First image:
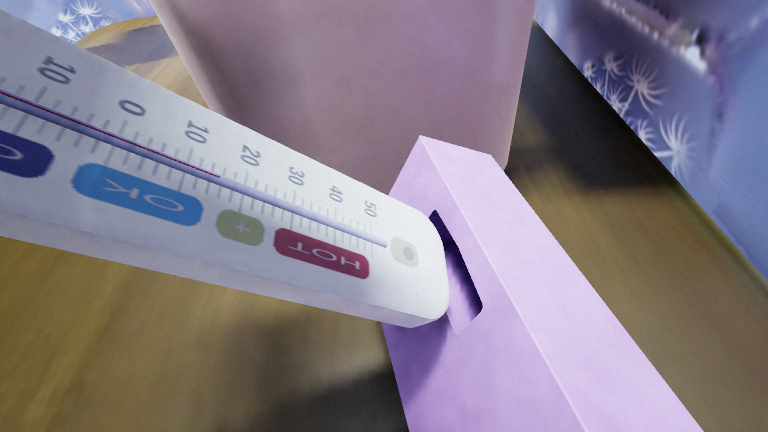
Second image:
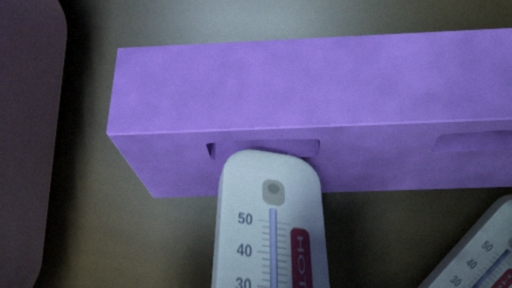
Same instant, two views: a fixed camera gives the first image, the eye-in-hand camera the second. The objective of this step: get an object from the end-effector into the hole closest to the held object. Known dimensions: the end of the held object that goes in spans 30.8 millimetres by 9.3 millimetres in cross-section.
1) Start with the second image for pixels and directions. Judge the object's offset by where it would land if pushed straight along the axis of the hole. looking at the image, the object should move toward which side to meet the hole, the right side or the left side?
the left side
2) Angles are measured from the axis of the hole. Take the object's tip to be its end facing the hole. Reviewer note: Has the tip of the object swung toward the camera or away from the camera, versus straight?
The tip has swung 15° away from the camera.
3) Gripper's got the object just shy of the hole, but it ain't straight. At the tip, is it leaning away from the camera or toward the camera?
Away
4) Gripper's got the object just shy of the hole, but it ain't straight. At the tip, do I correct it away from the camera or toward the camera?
Toward
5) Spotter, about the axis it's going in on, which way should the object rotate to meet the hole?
Counterclockwise
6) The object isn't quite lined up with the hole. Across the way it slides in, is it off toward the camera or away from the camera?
away
